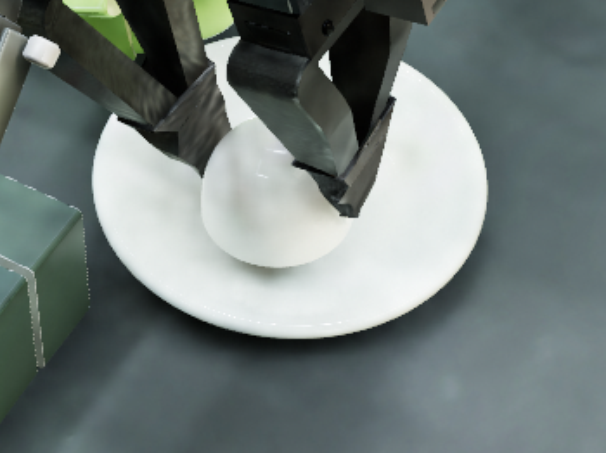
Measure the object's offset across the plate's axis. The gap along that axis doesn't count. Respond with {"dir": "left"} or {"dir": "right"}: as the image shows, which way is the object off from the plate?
{"dir": "left"}
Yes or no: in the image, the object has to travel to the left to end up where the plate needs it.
No
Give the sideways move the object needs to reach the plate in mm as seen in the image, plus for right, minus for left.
+3.5 mm
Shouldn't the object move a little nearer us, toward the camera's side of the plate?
No
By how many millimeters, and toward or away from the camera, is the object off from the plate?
12.9 mm toward the camera.
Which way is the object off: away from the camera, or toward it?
toward
